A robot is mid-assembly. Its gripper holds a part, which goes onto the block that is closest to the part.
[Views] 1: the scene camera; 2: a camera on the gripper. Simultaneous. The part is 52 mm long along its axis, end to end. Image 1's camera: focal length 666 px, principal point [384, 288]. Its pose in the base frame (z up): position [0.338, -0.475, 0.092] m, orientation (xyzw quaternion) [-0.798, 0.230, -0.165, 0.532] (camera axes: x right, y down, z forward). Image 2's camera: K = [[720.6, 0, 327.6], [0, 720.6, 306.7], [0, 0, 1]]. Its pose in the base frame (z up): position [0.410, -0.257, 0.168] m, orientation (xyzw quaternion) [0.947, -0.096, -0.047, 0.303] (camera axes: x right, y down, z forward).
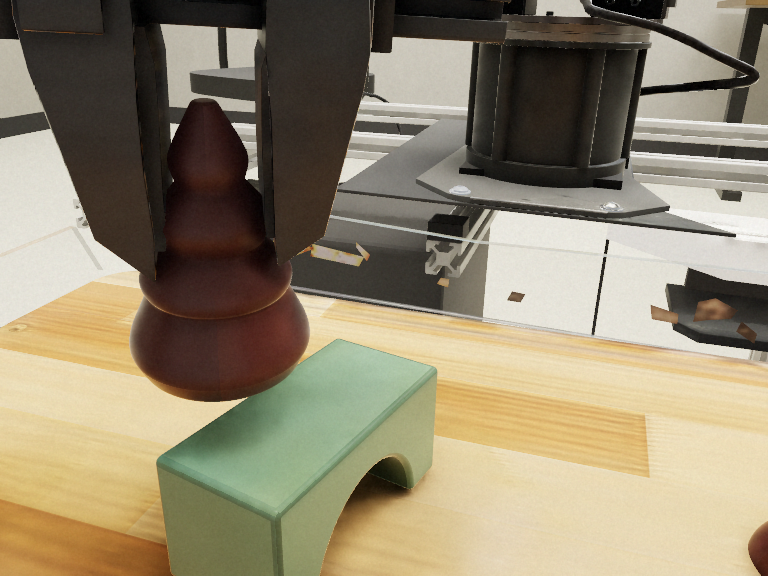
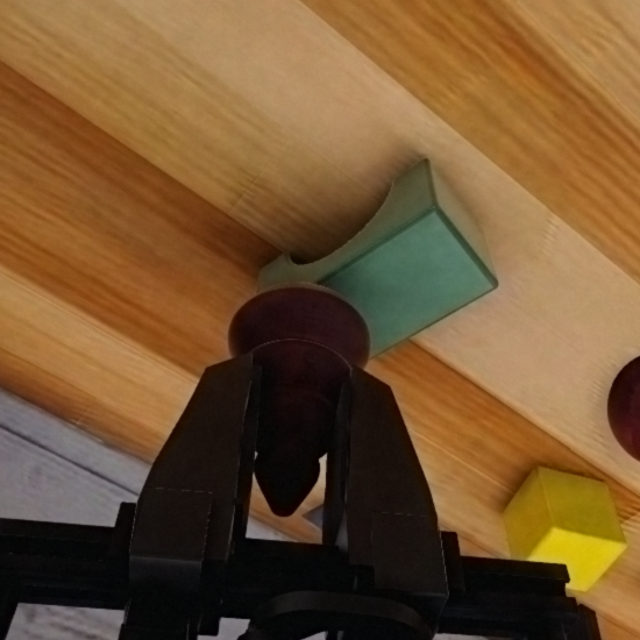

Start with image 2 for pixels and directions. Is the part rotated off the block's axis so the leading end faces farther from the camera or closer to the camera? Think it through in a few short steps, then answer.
Leading end at [301, 325]
50 mm back along its center line: [283, 505]
If it were straight, that would be at [285, 485]
The difference has a component of 21.2 px farther from the camera
At about 3.45 px/mm, that's 21.2 / 3.45 = 6.1 mm
Its tail end leans asin(6.1 / 50) = 7° that way, so its leading end points closer to the camera
So: Closer
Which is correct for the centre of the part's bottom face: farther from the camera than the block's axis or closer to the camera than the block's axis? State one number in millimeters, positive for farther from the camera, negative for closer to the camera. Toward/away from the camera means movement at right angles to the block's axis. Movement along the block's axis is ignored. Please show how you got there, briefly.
Image 2: leading end at [301, 325], block at [370, 308]
Image 1: leading end at [224, 359], block at [313, 405]
Let g be the gap along the axis, d the offset away from image 2's camera, and s the offset to the right in image 2
s ≈ -17.4 mm
In image 2 it looks 3.8 mm out along the axis: 0.58 g + 0.81 d + 0.06 s = 3.8
In image 1 it looks 10.0 mm out along the axis: 0.85 g - 0.52 d + 0.12 s = 10.0
Solving: g = 12.4 mm, d = -2.9 mm
So: -2.9
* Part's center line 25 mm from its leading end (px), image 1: [215, 247]
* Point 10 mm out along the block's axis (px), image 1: [312, 364]
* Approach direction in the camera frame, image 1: [-0.02, 0.92, 0.38]
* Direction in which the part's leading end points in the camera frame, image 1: [-0.05, 0.87, 0.49]
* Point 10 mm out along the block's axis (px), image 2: [371, 331]
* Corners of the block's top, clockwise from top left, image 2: [246, 327], [437, 204], [502, 287], [315, 394]
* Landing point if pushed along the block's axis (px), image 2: [304, 296]
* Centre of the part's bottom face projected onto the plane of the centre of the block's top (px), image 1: [228, 412]
